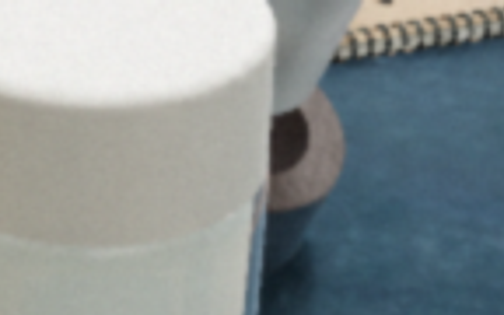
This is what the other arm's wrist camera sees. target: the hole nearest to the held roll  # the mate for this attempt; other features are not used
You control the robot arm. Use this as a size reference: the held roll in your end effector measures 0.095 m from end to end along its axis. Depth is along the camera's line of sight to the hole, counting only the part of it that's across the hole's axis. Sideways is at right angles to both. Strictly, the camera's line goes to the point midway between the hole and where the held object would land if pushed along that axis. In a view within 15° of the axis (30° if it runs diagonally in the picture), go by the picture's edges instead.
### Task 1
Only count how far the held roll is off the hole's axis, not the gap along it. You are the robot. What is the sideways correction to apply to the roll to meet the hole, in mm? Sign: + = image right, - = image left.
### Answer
+7.1 mm
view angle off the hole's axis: 45°
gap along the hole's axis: 29.7 mm
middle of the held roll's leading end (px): [254, 60]
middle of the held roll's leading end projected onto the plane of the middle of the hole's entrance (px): [227, 115]
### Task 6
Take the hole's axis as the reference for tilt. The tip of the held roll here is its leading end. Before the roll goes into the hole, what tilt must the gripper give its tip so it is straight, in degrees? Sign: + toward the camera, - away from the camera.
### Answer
+7°
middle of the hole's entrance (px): [245, 123]
